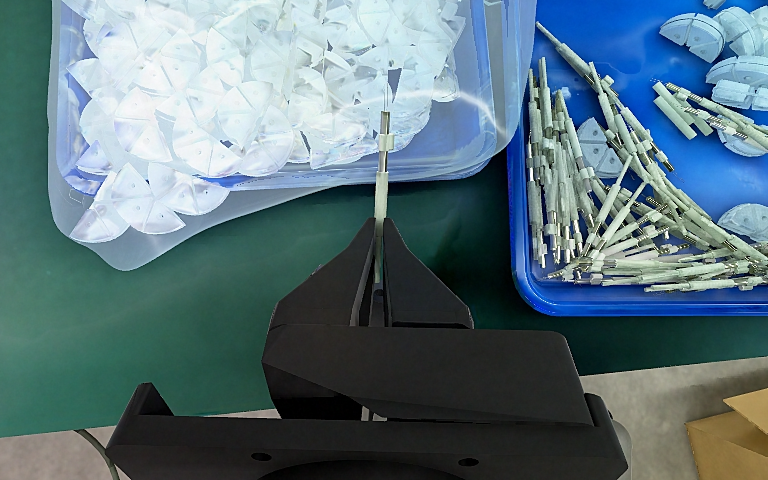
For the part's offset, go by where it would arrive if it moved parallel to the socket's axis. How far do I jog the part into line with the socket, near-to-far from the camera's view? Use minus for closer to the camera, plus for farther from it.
-2.2 mm
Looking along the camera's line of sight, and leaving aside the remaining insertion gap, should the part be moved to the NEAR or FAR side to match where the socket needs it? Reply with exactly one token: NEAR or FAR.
NEAR
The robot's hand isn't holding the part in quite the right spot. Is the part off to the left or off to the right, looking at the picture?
It's off to the left.
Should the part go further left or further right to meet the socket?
right
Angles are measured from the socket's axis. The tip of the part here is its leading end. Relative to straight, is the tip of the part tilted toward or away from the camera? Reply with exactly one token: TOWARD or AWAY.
TOWARD
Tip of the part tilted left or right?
Right
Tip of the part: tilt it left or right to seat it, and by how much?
Left by 4°
